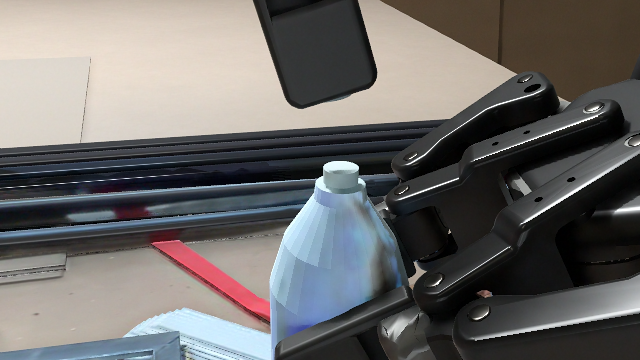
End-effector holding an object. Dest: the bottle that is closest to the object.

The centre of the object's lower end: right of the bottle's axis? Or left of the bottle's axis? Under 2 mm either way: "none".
left

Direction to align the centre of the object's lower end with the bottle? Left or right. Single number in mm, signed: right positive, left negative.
4.4

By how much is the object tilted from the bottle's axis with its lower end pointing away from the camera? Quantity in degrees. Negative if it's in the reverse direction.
-1

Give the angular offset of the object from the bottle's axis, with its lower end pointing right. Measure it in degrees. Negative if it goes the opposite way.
8

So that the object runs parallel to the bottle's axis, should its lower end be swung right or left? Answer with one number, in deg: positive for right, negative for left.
-8

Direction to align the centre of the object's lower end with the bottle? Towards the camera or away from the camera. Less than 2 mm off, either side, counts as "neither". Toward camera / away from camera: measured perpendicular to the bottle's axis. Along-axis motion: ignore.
neither

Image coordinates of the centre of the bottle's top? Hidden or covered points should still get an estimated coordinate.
(341, 167)

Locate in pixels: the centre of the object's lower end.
(325, 95)

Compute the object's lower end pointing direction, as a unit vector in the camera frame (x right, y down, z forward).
[0.11, 0.92, 0.37]

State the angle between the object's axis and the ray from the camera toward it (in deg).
75

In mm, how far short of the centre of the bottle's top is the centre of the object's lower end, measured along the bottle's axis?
18.5 mm

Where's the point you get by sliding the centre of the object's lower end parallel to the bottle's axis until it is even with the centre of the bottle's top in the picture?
(323, 166)
